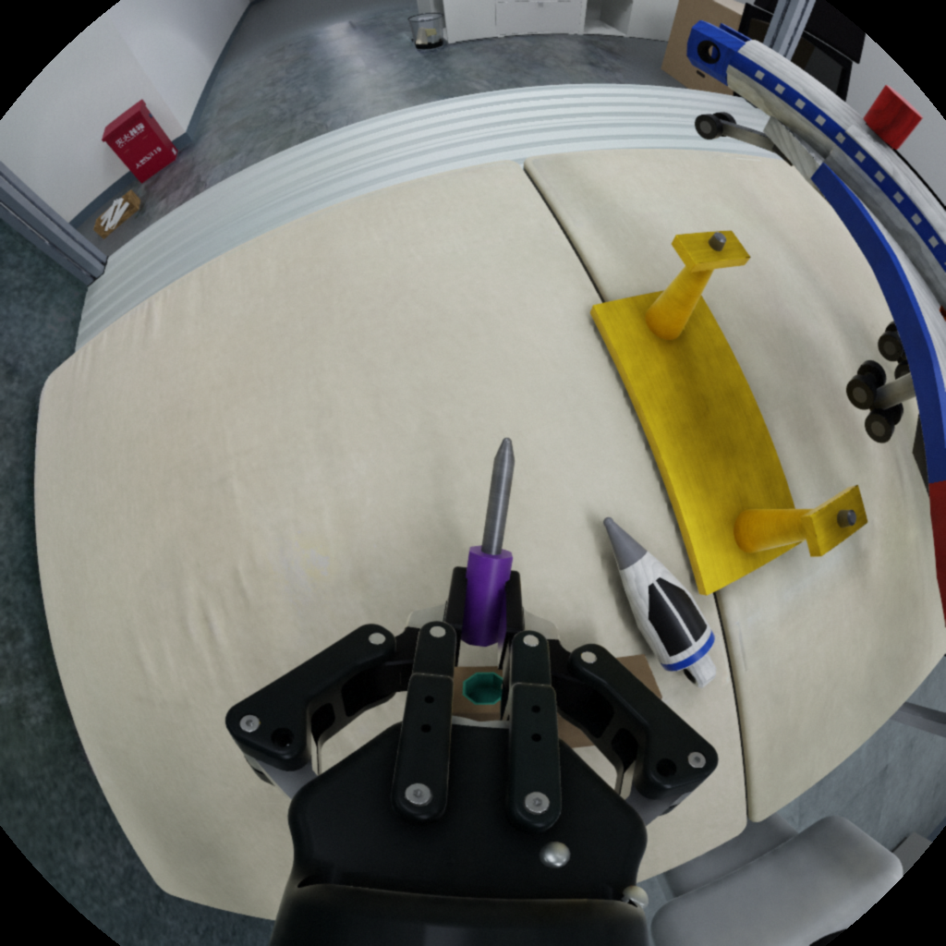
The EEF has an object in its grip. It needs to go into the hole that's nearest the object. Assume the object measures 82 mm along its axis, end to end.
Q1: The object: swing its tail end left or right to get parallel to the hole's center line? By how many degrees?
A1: Left, 10.8°

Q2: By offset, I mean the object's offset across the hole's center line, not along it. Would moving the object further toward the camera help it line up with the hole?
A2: Yes

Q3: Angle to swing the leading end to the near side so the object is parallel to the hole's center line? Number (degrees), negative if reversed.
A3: -13.9

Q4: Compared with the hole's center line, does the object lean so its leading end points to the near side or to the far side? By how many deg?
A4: Near side, 13.9°

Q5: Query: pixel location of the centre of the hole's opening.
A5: (485, 687)

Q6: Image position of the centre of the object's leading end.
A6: (477, 636)

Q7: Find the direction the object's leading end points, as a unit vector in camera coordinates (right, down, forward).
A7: [-0.13, 0.99, 0.09]

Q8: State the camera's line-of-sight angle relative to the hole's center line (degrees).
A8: 40.6°

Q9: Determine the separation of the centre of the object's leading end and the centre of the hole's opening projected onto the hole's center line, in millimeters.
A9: 30.4 mm

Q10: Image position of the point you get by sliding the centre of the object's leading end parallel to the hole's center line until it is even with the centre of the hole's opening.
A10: (480, 683)

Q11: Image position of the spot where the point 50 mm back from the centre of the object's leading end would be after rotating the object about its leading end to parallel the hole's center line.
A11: (471, 531)

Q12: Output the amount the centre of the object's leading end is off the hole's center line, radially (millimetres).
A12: 3.5 mm
